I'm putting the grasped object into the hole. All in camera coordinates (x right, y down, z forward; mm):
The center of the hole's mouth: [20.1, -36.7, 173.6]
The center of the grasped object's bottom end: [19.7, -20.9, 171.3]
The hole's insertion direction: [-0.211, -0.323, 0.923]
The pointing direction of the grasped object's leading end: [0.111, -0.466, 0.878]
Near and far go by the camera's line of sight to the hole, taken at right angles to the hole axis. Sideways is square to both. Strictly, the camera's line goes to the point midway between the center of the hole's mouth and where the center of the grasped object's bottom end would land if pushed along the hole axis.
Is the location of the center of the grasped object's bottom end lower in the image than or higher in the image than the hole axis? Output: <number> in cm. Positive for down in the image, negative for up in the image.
1.35
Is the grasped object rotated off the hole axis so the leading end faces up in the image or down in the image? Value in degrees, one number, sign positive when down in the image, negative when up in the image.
-16
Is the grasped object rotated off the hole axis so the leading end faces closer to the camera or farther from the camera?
Farther
